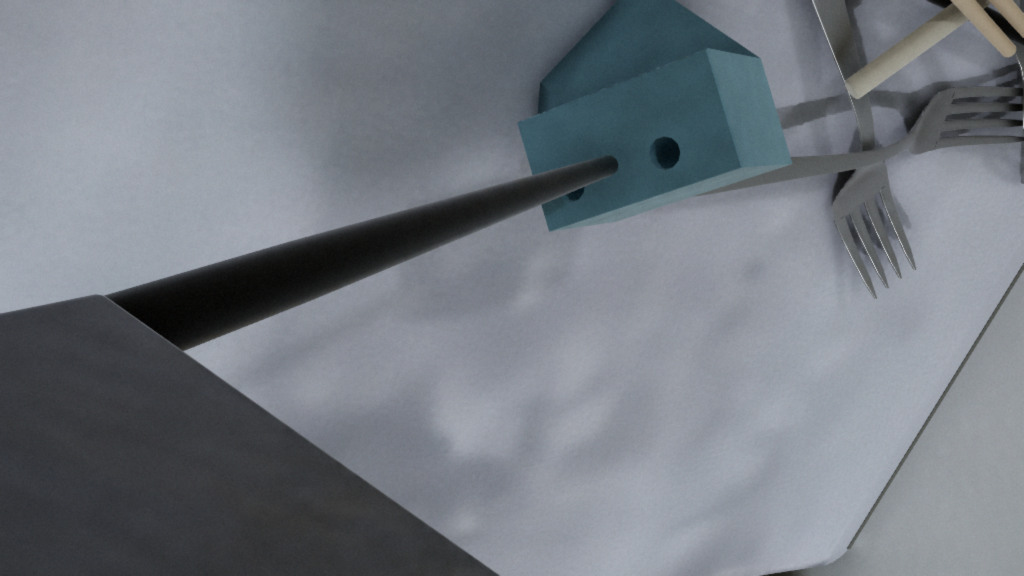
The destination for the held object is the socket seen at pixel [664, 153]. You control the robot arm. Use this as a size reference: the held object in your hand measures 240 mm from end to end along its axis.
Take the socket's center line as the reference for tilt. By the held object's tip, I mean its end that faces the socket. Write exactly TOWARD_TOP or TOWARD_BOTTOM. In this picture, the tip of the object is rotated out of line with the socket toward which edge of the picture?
TOWARD_TOP
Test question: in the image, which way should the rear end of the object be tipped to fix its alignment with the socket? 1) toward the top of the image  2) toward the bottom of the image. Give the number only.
1
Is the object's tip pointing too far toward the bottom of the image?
No
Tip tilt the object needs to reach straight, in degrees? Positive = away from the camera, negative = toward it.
-9°
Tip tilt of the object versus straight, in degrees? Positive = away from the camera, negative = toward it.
+9°
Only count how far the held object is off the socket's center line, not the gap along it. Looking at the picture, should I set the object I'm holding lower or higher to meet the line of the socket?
higher
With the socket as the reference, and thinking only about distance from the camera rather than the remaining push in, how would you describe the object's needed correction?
Closer to the camera
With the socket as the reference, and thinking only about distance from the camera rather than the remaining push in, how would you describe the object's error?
Further from the camera than the target
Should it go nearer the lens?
Yes
